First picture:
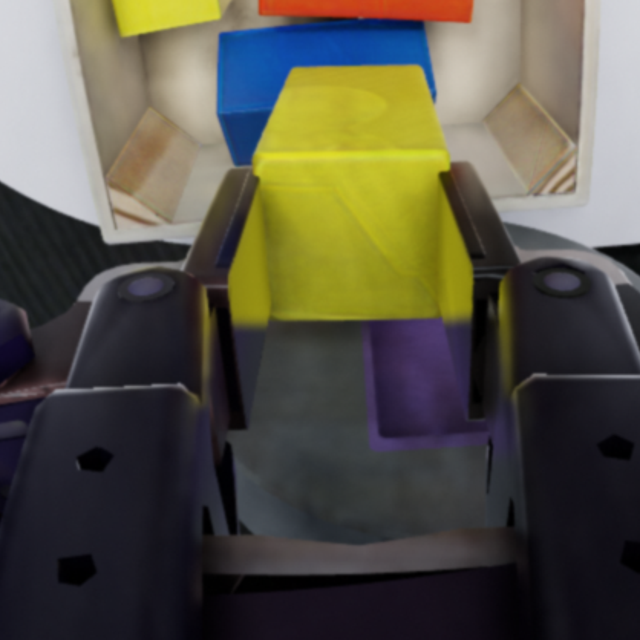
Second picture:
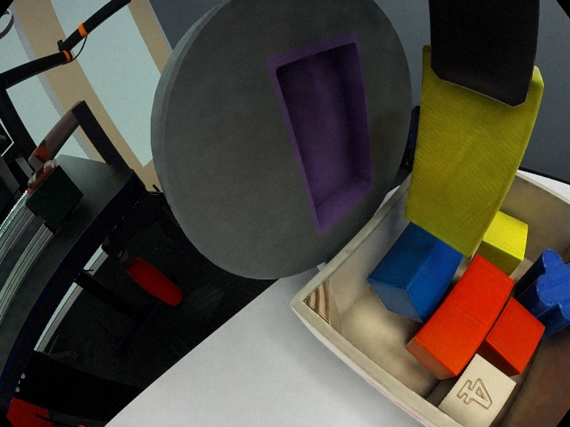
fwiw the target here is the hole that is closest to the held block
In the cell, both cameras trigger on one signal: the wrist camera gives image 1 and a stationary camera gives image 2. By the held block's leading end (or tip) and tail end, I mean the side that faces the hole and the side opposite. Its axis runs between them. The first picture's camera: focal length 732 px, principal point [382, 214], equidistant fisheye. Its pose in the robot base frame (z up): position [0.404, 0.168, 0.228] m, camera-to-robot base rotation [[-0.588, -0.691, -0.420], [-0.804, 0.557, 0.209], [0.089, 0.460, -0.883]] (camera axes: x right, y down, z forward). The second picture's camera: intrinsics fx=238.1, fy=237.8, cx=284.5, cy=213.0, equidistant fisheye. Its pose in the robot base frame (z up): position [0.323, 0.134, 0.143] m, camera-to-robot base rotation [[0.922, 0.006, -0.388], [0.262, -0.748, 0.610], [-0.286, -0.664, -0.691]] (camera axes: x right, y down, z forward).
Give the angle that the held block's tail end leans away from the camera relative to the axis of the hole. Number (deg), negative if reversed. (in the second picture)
2
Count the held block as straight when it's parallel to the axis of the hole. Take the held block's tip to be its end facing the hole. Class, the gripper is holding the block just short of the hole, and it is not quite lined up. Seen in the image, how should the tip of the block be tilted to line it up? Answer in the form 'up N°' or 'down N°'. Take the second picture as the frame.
down 3°
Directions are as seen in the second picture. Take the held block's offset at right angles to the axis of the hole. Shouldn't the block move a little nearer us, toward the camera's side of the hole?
Yes
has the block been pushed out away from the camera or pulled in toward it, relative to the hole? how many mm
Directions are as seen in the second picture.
pushed out away from the camera, 14 mm
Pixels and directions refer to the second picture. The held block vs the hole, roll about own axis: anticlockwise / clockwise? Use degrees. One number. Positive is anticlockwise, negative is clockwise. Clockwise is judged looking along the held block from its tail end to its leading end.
-3
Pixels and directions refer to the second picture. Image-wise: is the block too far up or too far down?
Too far up
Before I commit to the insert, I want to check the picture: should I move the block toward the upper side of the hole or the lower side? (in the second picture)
Move it toward the lower side in the picture.
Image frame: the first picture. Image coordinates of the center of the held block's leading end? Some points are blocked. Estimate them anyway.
[357, 243]
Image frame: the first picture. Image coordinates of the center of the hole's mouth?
[446, 333]
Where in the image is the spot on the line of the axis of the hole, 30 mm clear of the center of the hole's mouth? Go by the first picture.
[452, 212]
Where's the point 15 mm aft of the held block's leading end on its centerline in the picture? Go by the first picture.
[355, 171]
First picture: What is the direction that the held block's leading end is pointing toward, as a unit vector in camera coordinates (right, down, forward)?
[0.01, 0.91, 0.41]
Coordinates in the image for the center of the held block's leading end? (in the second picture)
[432, 130]
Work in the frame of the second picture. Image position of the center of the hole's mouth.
[339, 142]
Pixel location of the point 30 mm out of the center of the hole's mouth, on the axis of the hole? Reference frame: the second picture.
[418, 173]
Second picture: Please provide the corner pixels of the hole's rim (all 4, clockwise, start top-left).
[274, 68], [355, 42], [371, 185], [320, 230]
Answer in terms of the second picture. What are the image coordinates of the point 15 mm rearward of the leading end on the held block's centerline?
[474, 149]
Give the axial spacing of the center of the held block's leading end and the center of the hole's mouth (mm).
26
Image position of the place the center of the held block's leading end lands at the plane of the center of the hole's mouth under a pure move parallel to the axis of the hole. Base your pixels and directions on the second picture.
[370, 112]
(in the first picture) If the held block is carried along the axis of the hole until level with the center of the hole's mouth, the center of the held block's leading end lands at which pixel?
[360, 347]
